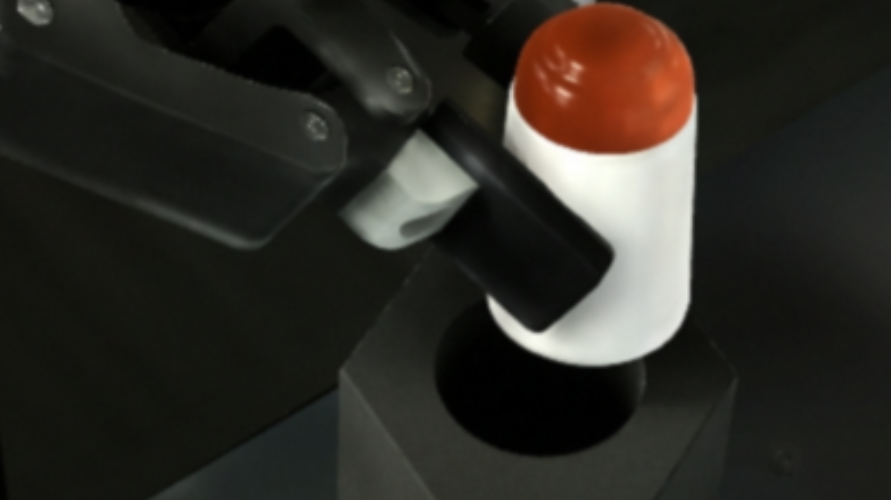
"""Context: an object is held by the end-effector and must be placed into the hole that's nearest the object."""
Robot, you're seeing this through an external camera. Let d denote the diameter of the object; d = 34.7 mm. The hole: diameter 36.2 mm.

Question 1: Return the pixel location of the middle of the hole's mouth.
[539, 370]
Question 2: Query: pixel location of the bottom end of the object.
[586, 303]
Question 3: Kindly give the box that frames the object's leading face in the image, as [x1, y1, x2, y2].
[489, 238, 682, 371]
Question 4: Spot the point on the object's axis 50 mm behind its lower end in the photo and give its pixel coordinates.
[605, 77]
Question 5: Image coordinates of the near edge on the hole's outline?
[531, 456]
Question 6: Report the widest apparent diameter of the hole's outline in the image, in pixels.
211 px
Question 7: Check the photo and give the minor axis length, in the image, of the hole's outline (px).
168 px
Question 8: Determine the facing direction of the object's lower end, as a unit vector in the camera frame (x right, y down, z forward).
[-0.06, 0.73, 0.68]
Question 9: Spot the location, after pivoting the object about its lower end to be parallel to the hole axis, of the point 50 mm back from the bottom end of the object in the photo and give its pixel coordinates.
[606, 109]
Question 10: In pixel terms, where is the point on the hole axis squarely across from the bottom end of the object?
[543, 332]
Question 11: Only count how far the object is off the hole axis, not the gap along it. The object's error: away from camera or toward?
Away from the camera.
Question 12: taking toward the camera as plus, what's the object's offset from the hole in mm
-7.0 mm
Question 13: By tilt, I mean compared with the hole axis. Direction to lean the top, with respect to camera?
Toward the camera.
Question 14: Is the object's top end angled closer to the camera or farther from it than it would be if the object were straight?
It's angled farther from the camera.
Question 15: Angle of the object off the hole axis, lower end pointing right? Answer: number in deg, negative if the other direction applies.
0.7
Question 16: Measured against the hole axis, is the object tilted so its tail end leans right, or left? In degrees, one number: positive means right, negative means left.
-0.7
